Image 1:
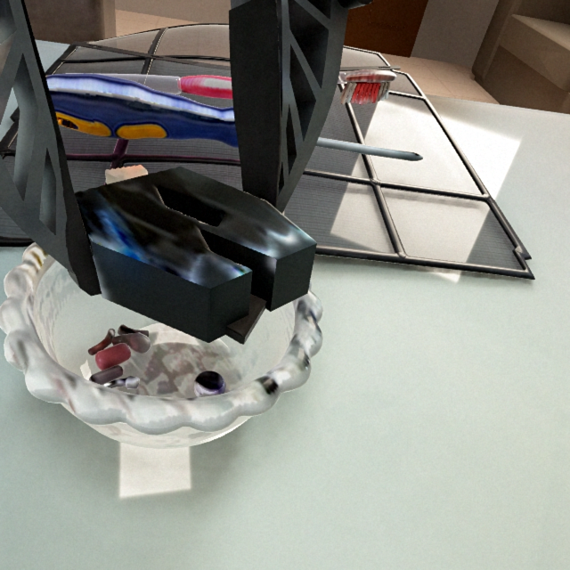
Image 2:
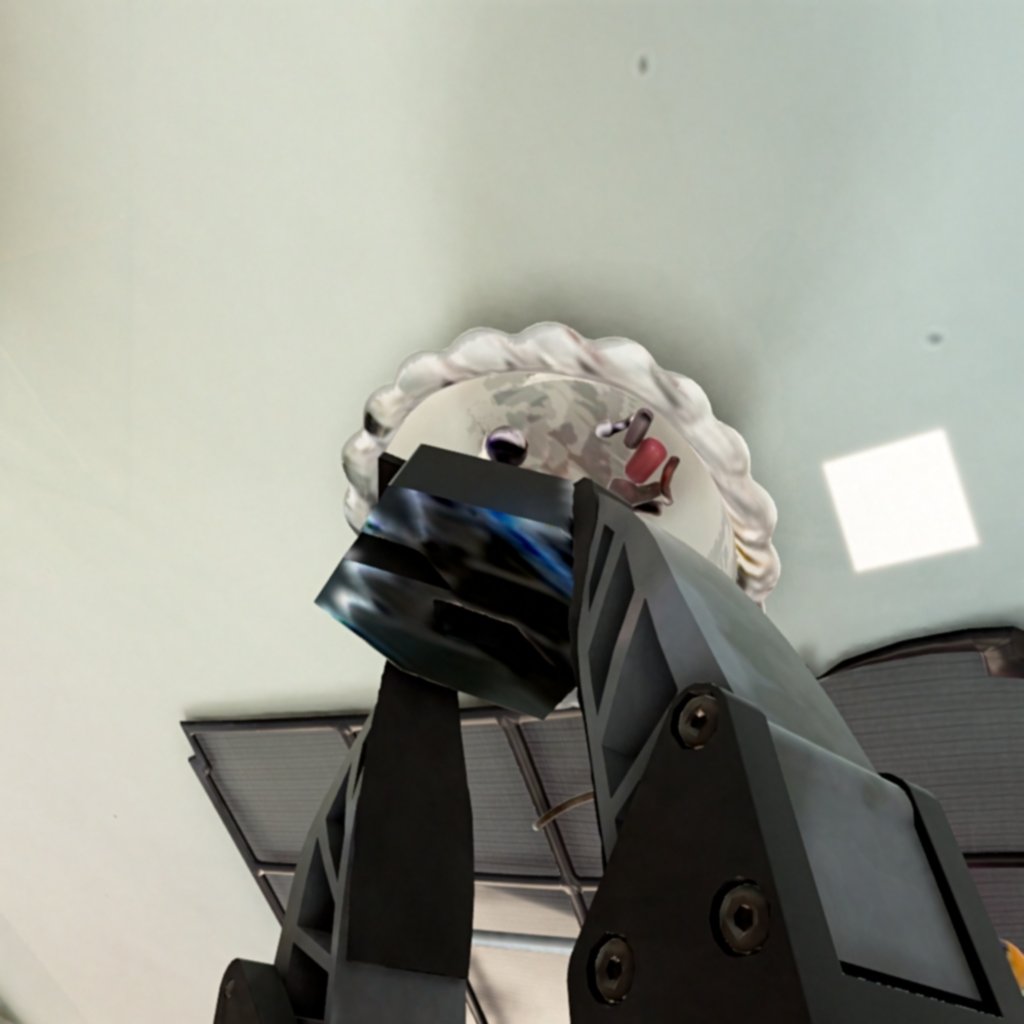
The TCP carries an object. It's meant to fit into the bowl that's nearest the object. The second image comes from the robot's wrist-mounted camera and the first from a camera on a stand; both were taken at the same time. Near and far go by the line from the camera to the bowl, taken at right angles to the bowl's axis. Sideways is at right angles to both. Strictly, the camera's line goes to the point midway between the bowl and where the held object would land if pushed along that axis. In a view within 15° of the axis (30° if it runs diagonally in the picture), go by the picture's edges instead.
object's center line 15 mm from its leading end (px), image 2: (470, 600)
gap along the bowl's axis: 12 mm
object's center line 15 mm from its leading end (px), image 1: (193, 225)
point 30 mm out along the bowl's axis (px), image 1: (176, 198)
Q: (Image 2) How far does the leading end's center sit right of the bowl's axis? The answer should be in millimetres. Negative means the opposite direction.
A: -8
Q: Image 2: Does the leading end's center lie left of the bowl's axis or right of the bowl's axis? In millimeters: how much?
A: left, 8 mm
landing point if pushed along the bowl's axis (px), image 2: (511, 524)
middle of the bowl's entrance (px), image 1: (172, 288)
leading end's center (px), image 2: (494, 554)
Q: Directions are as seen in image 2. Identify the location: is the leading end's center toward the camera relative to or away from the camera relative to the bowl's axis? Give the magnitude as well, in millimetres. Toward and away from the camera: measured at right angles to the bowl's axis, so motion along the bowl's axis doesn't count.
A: toward, 1 mm
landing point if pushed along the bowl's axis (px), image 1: (188, 304)
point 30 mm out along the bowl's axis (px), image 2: (500, 636)
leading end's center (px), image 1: (190, 272)
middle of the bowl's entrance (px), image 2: (544, 547)
